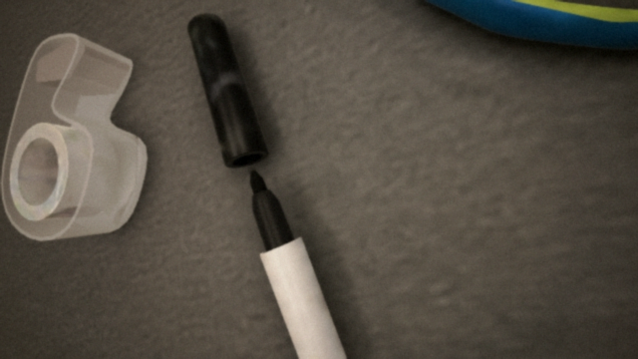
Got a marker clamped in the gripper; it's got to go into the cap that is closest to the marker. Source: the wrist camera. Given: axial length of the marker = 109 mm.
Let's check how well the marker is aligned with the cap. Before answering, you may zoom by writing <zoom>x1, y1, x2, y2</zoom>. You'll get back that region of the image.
<zoom>150, 100, 330, 280</zoom>
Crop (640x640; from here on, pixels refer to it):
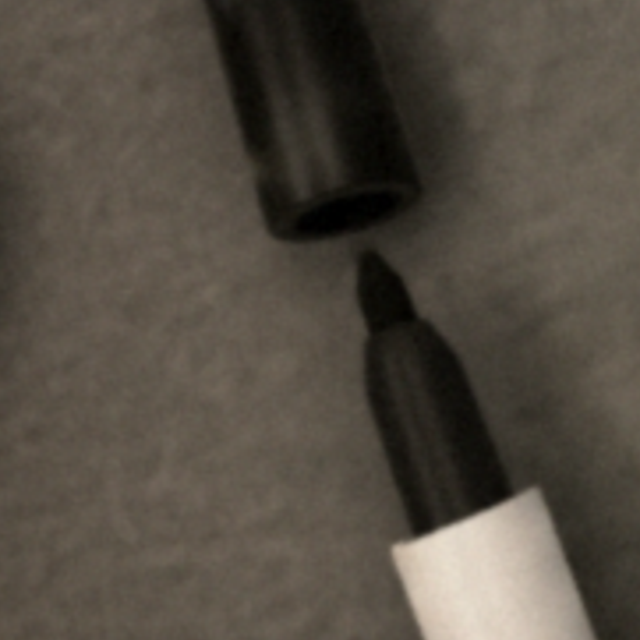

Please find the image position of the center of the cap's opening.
(348, 213)

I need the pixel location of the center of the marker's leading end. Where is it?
(366, 253)

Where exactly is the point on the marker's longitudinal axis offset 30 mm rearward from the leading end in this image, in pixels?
(501, 600)

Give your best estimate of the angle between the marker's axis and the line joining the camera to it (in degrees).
76°

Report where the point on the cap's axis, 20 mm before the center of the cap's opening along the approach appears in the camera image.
(415, 421)

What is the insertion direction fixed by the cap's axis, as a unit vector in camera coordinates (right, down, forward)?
[-0.33, -0.93, 0.15]

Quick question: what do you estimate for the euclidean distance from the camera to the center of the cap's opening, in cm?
9.7 cm

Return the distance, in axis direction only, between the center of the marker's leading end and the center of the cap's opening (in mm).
6 mm

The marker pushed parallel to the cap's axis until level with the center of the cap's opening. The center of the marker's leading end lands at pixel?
(344, 183)

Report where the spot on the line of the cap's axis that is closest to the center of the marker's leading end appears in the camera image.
(368, 277)

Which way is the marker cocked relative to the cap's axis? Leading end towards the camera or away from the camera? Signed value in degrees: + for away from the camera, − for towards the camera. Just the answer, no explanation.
0

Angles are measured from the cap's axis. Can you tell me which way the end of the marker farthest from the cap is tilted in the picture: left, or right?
Right

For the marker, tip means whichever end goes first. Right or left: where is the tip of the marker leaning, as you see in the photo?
left

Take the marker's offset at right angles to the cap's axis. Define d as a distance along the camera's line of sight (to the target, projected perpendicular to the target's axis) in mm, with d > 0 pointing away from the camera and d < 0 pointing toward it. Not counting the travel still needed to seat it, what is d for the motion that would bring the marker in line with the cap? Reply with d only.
9

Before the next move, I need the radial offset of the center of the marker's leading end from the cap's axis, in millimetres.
9 mm
